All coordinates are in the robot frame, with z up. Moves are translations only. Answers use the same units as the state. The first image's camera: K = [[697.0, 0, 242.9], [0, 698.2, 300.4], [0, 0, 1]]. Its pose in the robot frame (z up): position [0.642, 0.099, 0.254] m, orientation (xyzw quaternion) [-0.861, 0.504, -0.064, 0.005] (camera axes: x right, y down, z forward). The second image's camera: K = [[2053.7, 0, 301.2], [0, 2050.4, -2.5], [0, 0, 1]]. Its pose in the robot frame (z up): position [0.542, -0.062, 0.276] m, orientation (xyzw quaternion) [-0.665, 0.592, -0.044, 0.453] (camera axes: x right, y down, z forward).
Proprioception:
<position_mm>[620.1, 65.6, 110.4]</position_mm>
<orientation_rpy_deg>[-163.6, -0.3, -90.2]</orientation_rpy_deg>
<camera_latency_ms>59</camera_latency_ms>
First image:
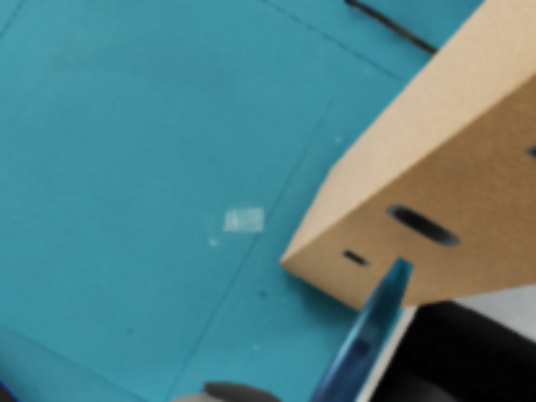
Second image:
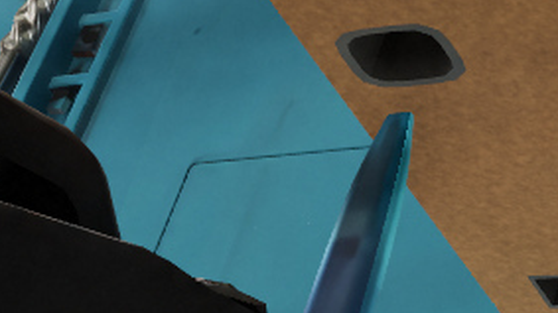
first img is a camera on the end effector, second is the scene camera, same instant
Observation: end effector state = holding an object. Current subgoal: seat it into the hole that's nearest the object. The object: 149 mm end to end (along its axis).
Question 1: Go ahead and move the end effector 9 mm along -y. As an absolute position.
[620.1, 56.6, 110.4]
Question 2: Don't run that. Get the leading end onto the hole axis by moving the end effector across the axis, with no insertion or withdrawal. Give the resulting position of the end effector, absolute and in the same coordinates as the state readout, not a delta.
[620.1, 66.6, 113.0]
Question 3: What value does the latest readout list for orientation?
[-163.6, -0.3, -90.2]
